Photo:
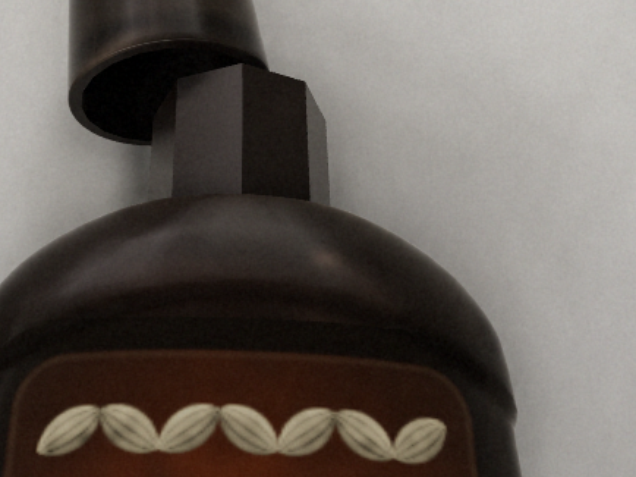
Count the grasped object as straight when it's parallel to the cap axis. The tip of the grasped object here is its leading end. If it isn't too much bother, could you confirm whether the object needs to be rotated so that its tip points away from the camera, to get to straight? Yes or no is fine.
No
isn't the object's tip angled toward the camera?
no
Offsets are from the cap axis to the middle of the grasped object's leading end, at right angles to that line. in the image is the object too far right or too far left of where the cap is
too far right
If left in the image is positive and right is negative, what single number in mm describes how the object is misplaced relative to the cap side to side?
-10.0 mm
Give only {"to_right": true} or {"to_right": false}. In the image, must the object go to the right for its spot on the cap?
{"to_right": false}
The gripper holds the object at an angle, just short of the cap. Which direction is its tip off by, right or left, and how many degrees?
Right, 7 degrees
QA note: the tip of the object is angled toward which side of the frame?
Right
